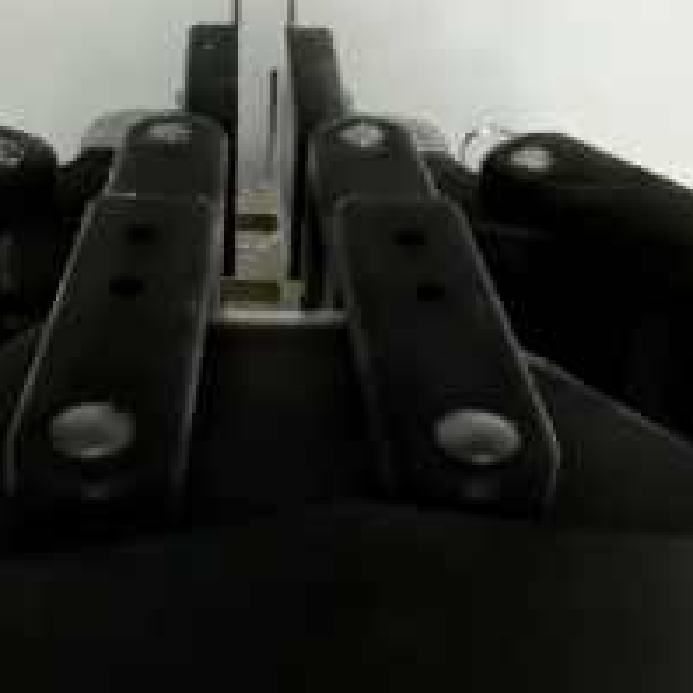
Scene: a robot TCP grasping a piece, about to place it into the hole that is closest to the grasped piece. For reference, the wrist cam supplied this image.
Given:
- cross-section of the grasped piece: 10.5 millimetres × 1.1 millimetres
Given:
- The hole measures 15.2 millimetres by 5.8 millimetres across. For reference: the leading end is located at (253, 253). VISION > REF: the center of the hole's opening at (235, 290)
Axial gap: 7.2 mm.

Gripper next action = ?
Tilt the piece's back end 4 degrees right and 6 degrees towards the camera, pivoting on its leading end. Roll it 10 degrees clockwise, as seen from its back end. Shift the piece 2.2 mm left. Then guide it straight in.
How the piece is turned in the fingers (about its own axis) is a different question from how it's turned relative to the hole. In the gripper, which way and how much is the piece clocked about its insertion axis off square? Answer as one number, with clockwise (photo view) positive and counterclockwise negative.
-11°
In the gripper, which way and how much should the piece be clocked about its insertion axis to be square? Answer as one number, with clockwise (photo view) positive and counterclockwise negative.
11°
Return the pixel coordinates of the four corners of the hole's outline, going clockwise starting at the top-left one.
(187, 276), (282, 281), (283, 304), (186, 298)
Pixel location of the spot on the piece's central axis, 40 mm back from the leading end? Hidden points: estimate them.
(259, 13)
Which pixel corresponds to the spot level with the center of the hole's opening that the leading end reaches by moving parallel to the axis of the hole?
(249, 288)
